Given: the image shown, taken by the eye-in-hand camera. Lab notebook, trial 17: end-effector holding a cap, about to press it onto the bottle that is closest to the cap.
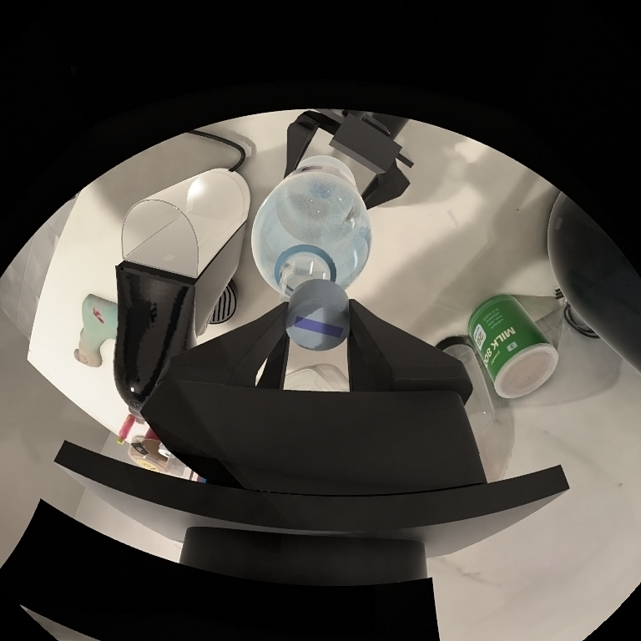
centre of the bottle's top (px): (301, 293)
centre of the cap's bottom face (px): (319, 305)
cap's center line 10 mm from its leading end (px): (318, 318)
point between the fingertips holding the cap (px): (318, 312)
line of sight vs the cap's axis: 33 deg
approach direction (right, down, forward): [0.04, -0.60, 0.80]
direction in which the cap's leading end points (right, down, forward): [0.04, -0.58, 0.81]
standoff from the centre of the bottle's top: 0.003 m
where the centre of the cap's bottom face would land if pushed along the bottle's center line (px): (319, 302)
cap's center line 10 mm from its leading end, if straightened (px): (318, 318)
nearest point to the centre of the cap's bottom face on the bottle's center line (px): (301, 296)
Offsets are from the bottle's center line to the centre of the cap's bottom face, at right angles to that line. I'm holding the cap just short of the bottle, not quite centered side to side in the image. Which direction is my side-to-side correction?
Leftward.
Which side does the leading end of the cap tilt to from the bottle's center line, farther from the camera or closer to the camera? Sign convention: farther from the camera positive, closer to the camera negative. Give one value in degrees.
1
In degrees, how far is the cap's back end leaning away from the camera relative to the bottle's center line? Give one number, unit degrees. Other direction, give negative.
-1
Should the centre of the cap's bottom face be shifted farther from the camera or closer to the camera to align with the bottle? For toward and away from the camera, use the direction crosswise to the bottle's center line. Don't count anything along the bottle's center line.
closer
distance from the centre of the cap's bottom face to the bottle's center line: 0.010 m
